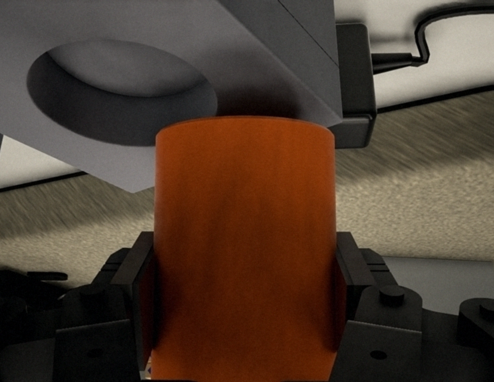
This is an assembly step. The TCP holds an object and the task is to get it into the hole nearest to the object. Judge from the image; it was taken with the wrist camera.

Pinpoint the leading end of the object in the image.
x=245, y=137
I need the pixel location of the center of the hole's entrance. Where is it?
x=124, y=101
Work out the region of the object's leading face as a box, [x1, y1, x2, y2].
[155, 114, 333, 154]
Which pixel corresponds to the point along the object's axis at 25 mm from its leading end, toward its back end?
x=244, y=229
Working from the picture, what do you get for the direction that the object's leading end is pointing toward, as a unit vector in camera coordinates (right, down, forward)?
[0.00, -0.99, 0.12]
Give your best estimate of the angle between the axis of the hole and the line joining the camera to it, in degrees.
57
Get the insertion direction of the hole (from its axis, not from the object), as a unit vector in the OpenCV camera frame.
[0.01, -0.91, 0.42]
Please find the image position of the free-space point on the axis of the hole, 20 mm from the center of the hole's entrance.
x=117, y=164
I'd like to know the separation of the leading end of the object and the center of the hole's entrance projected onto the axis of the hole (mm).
11.4
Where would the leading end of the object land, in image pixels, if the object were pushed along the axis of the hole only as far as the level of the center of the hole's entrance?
x=245, y=102
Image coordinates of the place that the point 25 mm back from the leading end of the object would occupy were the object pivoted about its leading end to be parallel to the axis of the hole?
x=244, y=222
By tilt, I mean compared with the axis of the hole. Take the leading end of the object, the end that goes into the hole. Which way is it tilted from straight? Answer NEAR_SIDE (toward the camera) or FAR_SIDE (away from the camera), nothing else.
NEAR_SIDE
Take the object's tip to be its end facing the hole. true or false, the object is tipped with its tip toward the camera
true
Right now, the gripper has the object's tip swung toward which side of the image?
Left
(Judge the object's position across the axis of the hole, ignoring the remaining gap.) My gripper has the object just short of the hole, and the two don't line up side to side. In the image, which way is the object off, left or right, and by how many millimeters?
Right, 33.9 mm
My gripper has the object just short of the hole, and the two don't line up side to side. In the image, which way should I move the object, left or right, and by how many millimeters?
Left, 33.9 mm
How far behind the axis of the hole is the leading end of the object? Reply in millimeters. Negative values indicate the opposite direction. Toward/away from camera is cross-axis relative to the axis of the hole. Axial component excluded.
-4.7
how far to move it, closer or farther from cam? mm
farther, 4.7 mm
